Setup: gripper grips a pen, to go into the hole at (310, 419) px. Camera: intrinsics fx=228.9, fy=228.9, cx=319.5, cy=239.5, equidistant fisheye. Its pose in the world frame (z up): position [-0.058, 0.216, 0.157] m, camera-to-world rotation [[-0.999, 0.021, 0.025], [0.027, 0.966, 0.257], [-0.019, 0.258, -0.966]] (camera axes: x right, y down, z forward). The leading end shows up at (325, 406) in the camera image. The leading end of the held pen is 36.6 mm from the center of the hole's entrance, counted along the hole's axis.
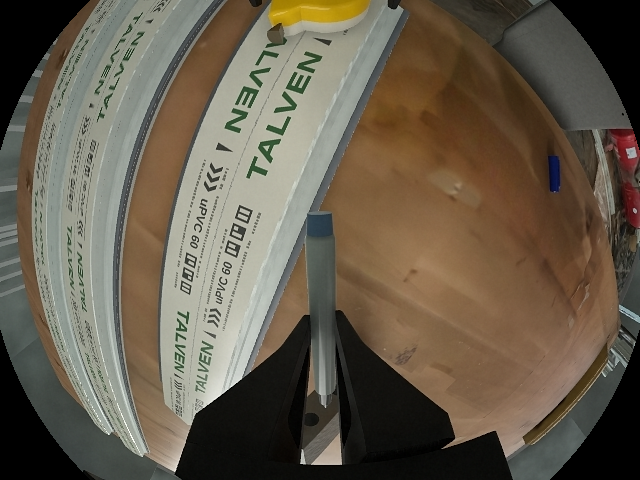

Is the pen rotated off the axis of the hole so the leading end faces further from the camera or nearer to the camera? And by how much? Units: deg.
0°
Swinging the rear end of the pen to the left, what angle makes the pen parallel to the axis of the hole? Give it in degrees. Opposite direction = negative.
-1
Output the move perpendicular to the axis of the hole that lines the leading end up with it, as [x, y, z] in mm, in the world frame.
[12.5, -0.2, -9.9]
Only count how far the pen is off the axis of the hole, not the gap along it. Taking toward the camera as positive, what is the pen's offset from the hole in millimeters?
10.6 mm
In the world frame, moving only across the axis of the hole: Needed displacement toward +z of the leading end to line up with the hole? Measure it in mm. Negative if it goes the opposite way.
-9.9
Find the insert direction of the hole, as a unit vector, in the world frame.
[0.02, 1.00, 0.00]
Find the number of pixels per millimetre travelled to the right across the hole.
1.2
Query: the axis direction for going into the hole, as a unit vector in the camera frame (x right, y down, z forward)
[0.01, 0.97, 0.26]
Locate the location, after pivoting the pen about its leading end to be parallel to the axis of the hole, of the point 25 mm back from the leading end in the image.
(325, 386)
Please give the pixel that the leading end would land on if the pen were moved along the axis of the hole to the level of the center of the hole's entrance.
(325, 429)
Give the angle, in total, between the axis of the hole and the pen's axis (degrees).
1
